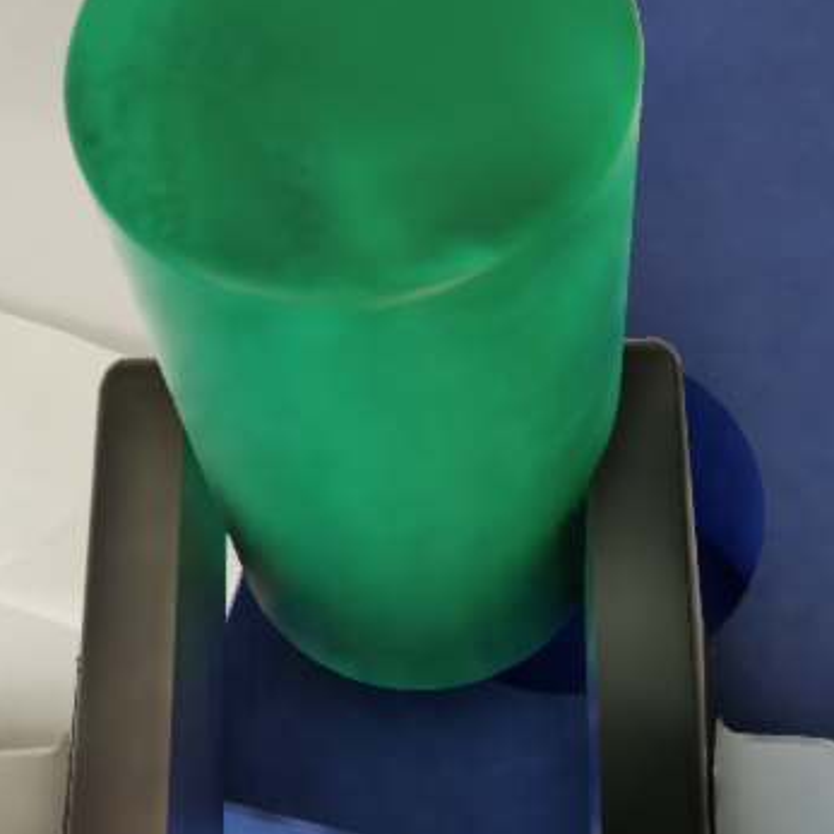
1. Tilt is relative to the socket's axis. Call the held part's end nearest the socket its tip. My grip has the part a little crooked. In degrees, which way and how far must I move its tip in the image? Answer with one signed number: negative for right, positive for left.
-5°
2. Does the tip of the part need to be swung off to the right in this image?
Yes.
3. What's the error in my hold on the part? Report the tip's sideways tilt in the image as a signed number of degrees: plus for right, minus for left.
-5°
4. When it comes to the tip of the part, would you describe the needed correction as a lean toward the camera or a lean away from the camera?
Toward
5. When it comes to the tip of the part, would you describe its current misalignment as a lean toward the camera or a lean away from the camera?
Away
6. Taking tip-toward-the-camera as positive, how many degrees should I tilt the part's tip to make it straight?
2 degrees
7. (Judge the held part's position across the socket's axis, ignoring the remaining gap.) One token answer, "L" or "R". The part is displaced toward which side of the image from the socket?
L
